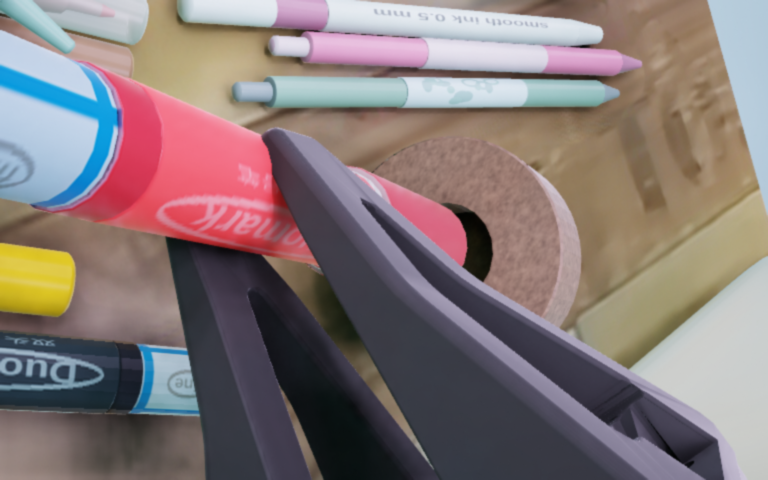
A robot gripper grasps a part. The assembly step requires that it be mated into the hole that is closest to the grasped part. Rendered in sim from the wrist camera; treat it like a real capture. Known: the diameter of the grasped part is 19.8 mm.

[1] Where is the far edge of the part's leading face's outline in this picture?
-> [384, 235]
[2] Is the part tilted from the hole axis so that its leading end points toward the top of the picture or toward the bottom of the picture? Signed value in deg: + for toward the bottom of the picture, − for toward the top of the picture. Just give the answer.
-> 0.0
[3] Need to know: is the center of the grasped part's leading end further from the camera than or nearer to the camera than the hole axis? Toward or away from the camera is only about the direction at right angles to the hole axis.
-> nearer
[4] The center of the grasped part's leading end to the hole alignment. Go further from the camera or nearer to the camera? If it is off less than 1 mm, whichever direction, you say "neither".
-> further
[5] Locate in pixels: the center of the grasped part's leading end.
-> [424, 247]
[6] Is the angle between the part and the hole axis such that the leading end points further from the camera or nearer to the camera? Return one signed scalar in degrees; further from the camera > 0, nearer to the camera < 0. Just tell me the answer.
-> 1.0
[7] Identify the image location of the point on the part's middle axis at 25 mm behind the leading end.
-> [381, 233]
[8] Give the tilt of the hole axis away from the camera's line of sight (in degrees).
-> 20.6
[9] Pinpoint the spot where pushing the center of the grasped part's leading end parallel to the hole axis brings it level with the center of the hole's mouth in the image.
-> [457, 257]
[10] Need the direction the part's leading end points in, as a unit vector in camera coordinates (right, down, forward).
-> [0.38, 0.11, 0.92]
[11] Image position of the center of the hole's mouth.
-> [443, 253]
